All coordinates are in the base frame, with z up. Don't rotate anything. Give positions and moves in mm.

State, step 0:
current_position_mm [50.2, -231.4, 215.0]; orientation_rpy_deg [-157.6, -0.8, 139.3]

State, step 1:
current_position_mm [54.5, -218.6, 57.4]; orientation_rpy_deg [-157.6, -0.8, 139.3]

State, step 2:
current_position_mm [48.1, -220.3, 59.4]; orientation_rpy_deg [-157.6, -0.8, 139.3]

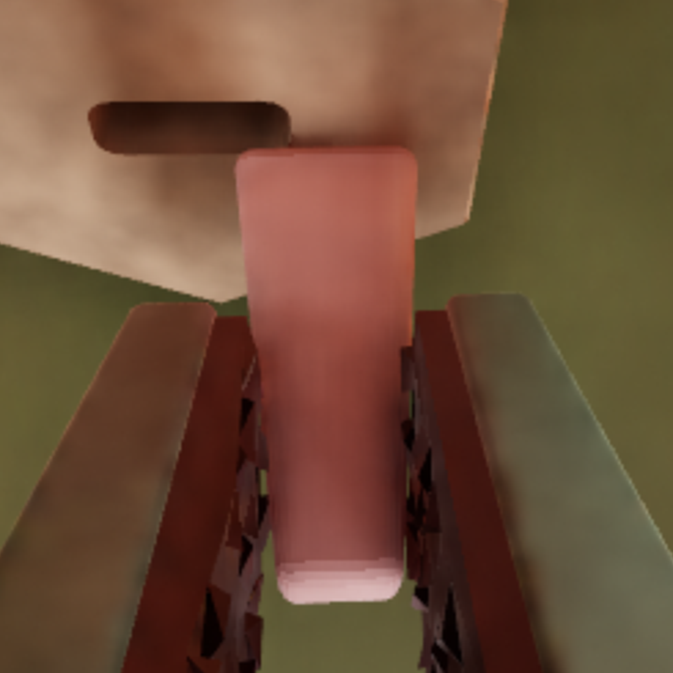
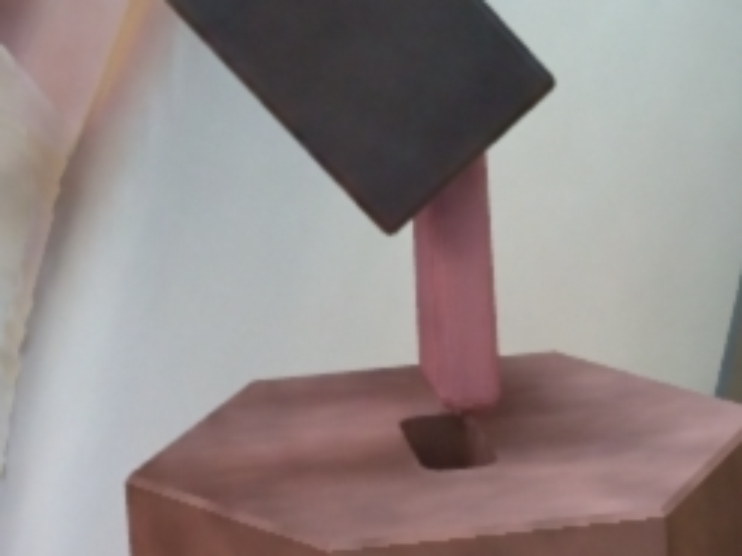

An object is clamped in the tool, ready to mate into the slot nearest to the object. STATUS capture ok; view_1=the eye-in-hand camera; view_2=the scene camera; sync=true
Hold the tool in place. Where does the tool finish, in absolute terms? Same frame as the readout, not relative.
[48.1, -220.3, 59.4]

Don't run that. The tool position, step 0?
[50.2, -231.4, 215.0]
